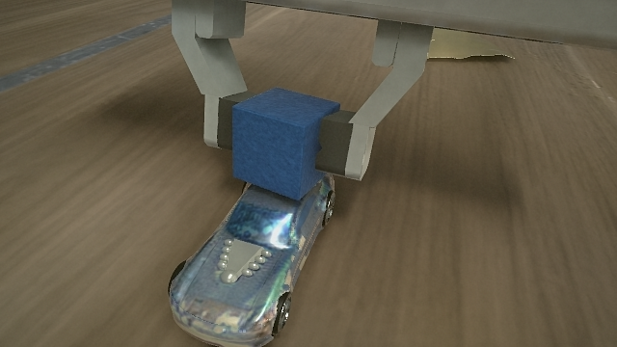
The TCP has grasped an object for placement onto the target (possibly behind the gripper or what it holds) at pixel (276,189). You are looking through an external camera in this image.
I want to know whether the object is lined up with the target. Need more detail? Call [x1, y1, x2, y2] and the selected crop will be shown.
[210, 70, 370, 230]
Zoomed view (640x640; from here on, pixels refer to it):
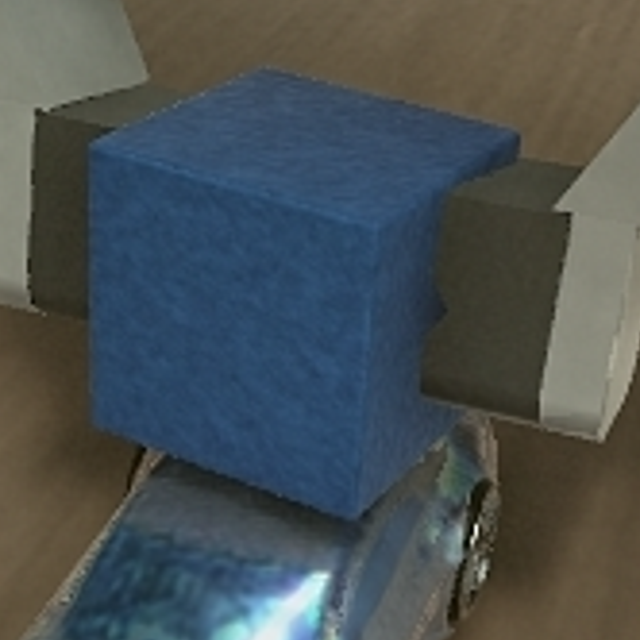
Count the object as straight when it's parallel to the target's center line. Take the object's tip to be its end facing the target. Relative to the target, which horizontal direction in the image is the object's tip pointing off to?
Left
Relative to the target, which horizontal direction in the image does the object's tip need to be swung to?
Right
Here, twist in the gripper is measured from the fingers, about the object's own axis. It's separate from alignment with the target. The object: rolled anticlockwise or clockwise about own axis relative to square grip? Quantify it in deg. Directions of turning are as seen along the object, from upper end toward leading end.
clockwise, 10°
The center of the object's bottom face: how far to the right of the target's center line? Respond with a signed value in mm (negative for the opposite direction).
3
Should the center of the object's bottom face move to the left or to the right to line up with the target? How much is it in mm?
left, 3 mm
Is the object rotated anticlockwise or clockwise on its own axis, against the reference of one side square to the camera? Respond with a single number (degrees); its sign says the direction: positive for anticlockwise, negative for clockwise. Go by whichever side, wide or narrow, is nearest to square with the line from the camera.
-29
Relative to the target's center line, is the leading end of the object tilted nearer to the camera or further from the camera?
nearer
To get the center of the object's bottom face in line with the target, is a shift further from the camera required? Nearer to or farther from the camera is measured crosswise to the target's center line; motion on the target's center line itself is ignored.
no
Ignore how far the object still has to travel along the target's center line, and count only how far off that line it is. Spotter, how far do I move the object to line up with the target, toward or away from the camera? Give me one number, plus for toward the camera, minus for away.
+6 mm
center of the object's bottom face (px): (296, 412)
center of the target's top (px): (264, 474)
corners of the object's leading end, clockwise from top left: (87, 428), (251, 319), (489, 397), (352, 526)
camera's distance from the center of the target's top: 13.1 cm
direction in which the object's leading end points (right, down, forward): [-0.08, 0.87, 0.49]
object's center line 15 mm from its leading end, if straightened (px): (300, 258)
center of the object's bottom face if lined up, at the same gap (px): (264, 455)
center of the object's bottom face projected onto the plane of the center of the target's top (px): (296, 431)
